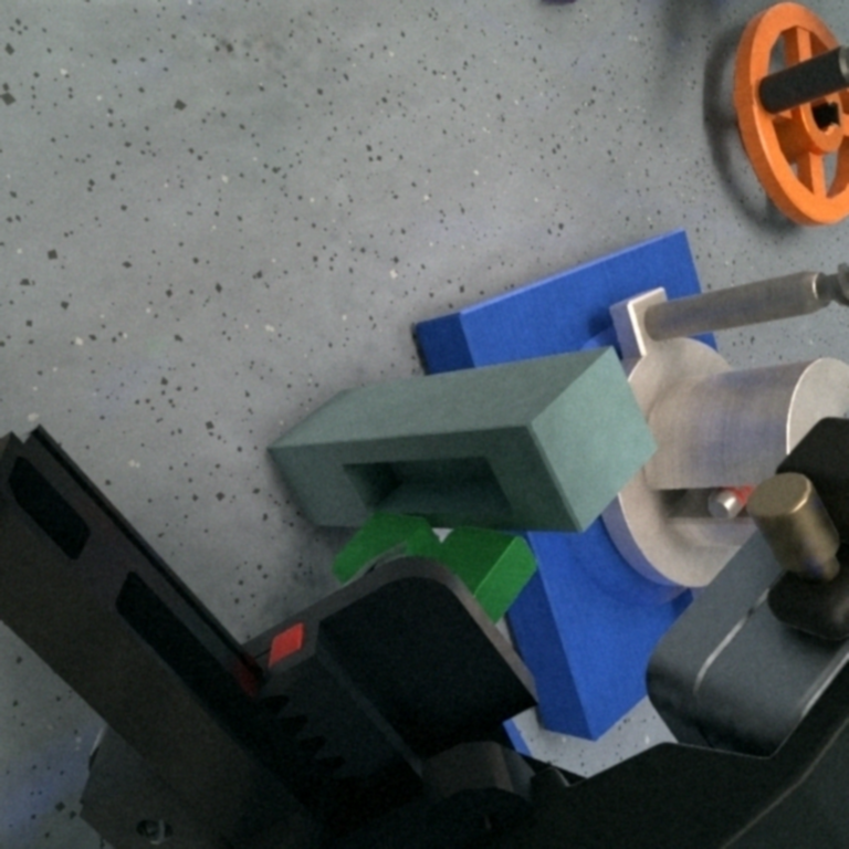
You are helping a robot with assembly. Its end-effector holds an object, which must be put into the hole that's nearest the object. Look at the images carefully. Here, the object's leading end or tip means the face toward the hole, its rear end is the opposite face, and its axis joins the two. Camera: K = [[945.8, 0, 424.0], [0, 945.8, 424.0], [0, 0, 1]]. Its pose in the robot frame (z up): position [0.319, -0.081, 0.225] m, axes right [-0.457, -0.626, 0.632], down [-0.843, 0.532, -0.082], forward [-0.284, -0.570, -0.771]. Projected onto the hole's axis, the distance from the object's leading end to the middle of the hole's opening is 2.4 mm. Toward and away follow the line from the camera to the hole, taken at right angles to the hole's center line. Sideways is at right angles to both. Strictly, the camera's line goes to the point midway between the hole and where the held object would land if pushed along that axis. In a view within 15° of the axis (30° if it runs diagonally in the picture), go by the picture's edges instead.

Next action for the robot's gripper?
Swing the object's rear end 6° toward the top of the picture and 7° nearer to the camera, pivoting on its leading end. Turn it 6° anticlockwise, as seen from its rear end. Move the object 13 mm toward the top of the picture. Then slide it straight in.
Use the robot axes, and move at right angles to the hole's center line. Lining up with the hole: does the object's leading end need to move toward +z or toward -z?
-z
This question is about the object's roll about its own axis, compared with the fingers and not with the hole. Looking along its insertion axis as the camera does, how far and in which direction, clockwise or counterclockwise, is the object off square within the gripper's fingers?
It's 6° clockwise off square in the fingers.
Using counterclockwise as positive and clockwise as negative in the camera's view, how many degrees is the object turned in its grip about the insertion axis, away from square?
-6°
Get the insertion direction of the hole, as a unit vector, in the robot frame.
[0.00, -1.00, 0.00]
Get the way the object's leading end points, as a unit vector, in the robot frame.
[0.15, -0.99, 0.06]
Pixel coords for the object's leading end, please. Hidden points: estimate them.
[453, 534]
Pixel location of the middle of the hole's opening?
[420, 487]
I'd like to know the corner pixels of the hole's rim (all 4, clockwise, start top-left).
[341, 464], [485, 455], [514, 513], [368, 512]
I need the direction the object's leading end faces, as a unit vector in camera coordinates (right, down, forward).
[0.59, -0.66, 0.47]
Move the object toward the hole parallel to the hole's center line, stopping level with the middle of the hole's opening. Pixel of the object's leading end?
[460, 527]
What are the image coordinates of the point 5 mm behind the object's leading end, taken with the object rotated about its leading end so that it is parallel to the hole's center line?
[440, 547]
